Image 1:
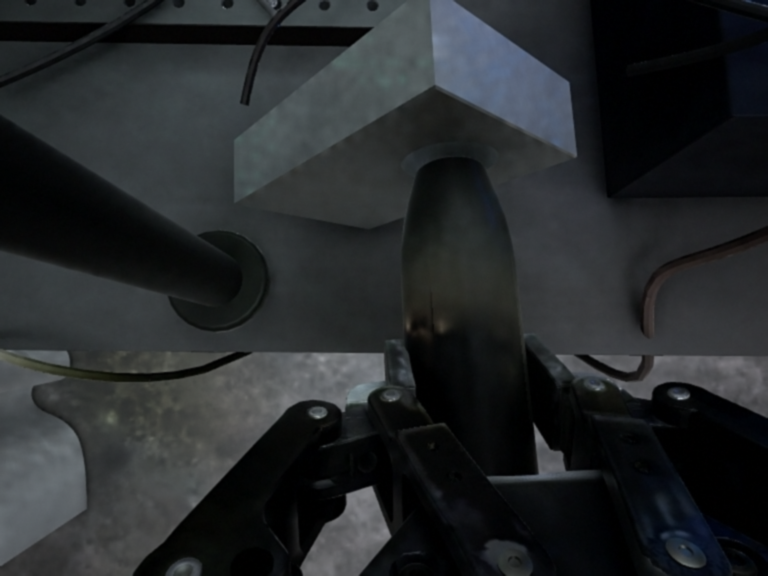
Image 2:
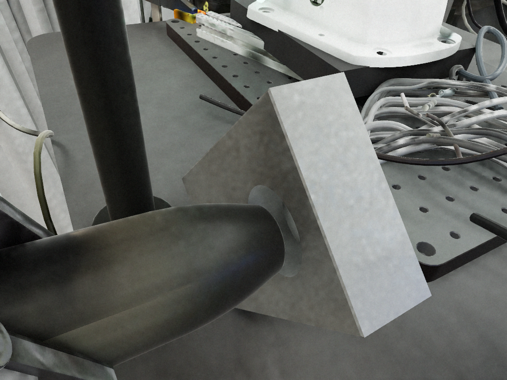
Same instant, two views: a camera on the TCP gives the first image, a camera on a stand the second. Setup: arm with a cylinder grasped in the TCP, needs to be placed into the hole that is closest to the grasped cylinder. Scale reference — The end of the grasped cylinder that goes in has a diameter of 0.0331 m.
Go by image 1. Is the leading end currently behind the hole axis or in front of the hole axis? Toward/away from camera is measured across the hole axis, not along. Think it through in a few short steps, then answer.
Image 1: leading end at [449, 170], hole at [449, 162]
Image 2: leading end at [267, 237], hole at [272, 231]
Let g be the gap along the axis, d the offset away from image 1's camera, and s the offset to the right in image 1
s ≈ -0.1 mm
In image 1 it looks 2.9 mm out along the axis: 0.93 g + 0.37 d = 2.9
In image 2 it looks 1.4 mm across the axis (down is positive): 0.73 d + 0.68 s = 1.4
Solving: g = 2.3 mm, d = 2.0 mm
Answer: Behind

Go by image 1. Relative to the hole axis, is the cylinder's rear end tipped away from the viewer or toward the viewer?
Toward
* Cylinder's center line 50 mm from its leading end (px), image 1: [460, 307]
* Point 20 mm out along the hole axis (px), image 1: [452, 217]
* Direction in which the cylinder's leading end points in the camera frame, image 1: [-0.04, -0.97, 0.22]
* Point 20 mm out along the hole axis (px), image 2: [222, 251]
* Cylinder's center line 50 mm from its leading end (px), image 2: [124, 286]
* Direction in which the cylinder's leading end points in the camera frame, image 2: [0.85, -0.22, 0.48]
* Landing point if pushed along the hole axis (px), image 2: [272, 235]
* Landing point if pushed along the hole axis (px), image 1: [449, 164]

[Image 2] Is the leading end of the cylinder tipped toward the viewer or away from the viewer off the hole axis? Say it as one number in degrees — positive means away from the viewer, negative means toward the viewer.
4

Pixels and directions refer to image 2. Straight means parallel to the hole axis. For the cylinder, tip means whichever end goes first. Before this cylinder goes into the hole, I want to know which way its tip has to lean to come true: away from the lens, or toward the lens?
Toward the lens
